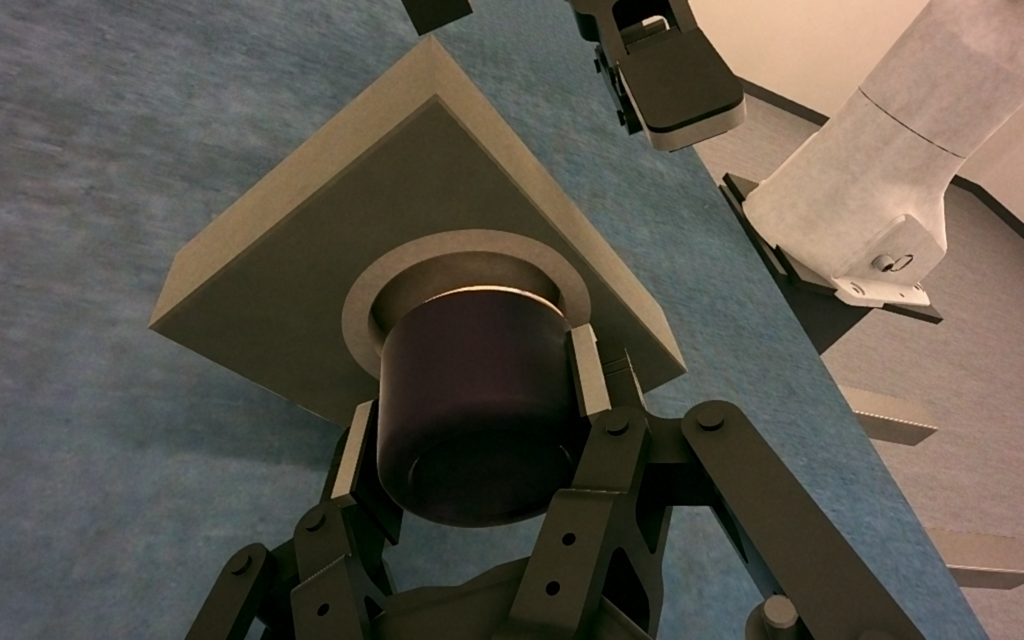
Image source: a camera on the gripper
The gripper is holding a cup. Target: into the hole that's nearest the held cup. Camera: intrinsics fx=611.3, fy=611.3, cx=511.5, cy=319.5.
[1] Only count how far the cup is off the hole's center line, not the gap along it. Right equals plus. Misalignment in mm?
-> 2.8 mm
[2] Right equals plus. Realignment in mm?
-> -2.8 mm
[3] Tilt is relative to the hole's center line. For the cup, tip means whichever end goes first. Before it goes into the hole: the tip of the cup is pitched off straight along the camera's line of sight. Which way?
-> Away from the lens
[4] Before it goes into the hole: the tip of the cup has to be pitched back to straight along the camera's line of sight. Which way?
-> Toward the lens
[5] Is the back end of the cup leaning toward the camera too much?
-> Yes
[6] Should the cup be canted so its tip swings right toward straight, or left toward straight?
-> Left
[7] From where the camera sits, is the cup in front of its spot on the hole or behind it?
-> behind
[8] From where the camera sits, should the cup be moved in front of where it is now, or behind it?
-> in front
